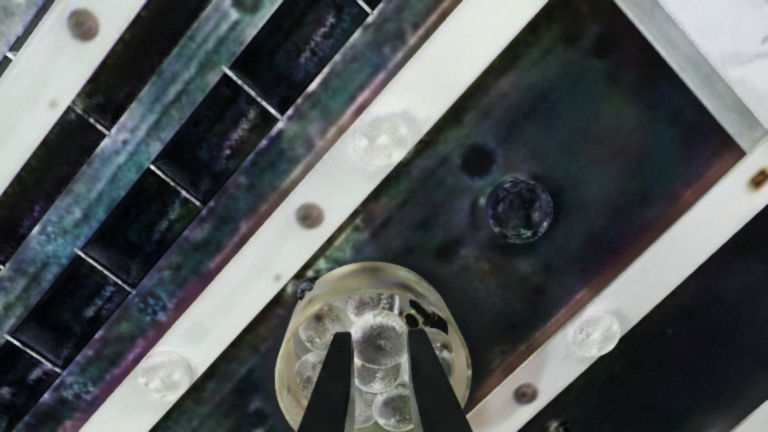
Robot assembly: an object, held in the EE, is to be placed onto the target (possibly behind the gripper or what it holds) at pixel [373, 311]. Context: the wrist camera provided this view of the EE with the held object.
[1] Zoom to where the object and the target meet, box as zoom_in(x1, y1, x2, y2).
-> zoom_in(310, 240, 450, 380)
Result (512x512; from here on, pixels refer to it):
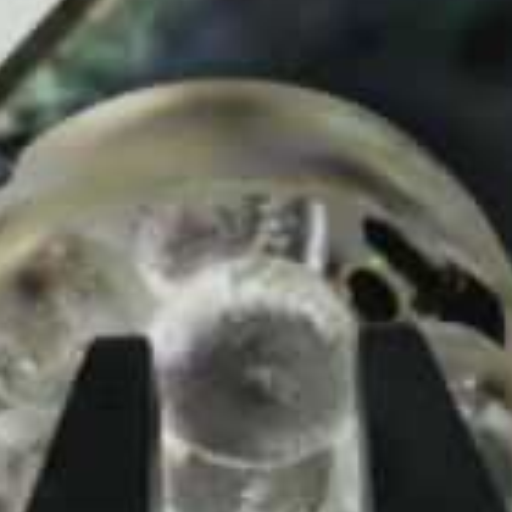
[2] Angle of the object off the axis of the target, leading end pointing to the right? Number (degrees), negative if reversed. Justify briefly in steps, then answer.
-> Leading end at [255, 355]
10 mm back along its center line: [261, 432]
If it were straight, that would be at [262, 434]
The difference has a component of 1.3 px to the left
At about 15.52 px/mm, that's 1.3 / 15.52 = 0.1 mm
Its back end leans asin(0.1 / 10) = 1° that way, so its leading end points to the right
Answer: 1
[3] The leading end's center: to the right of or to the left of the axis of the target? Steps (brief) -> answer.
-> Leading end at [255, 355], target at [232, 262]
Gap along the axis ≈ 17.9 mm
Pushed straight on, it lands at [245, 239]
Its miss has a component of 14.1 px to the right
Scale that way ≈ 12.84 px/mm
Offset = 14.1 / 12.84 = 1.1 mm
Answer: Right
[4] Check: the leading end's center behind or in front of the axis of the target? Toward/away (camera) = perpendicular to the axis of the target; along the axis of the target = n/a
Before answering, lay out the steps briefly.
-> Leading end at [255, 355], target at [232, 262]
Gap along the axis ≈ 17.9 mm
Pushed straight on, it lands at [245, 239]
Its miss has a component of 21.4 px toward the viewer
Scale that way ≈ 11.63 px/mm
Offset = 21.4 / 11.63 = 1.8 mm
Answer: In front
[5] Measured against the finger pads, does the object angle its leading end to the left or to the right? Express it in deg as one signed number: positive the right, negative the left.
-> -1
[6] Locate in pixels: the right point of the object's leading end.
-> [369, 346]
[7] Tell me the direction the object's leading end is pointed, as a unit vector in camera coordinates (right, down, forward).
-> [-0.04, -0.28, 0.96]
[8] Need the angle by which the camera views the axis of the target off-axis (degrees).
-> 27
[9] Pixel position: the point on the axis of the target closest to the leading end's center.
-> [241, 380]
